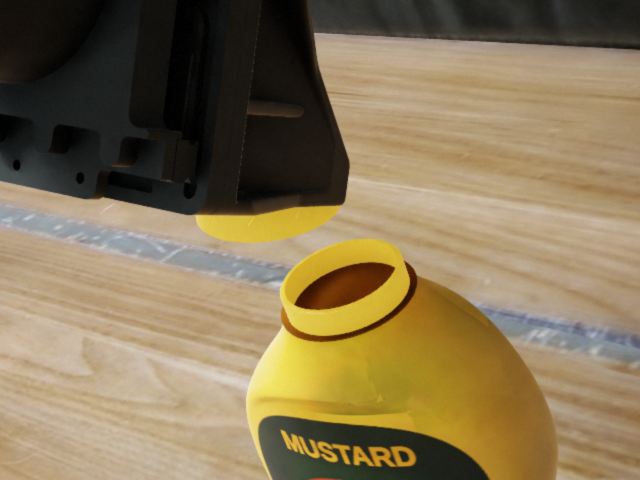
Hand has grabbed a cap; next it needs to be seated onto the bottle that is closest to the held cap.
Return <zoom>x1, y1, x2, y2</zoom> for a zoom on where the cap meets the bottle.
<zoom>140, 80, 460, 400</zoom>
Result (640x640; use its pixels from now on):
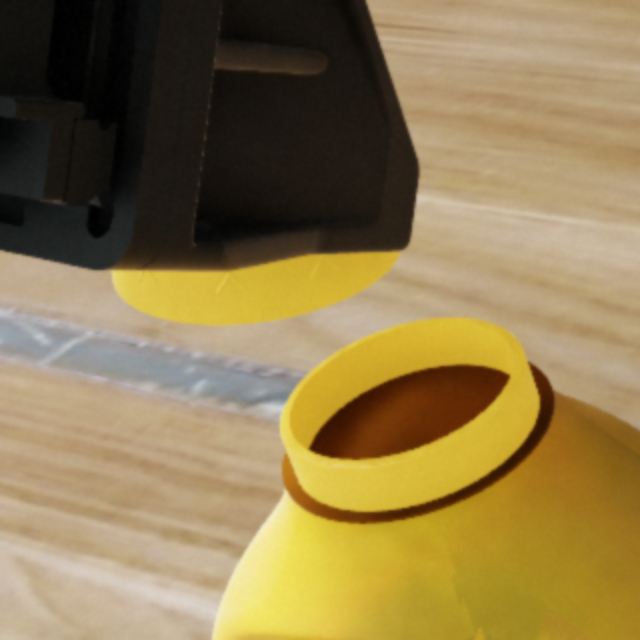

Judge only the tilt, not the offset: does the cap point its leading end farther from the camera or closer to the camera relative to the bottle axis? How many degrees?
1° closer

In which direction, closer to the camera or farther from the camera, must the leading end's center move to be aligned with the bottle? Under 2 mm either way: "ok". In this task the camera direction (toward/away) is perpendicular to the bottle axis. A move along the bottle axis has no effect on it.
Closer

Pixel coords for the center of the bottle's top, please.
[400, 388]

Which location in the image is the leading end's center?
[257, 258]

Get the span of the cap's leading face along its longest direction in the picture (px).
292

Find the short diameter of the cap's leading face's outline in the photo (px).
123

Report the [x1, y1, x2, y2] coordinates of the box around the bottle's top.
[278, 314, 524, 467]

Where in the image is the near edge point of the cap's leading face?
[279, 320]

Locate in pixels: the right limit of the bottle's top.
[522, 342]

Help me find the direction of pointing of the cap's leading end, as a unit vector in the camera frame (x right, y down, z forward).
[0.12, 0.89, 0.45]

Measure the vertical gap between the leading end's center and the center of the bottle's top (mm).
22

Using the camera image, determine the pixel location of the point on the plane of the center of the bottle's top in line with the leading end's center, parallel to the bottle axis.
[308, 389]
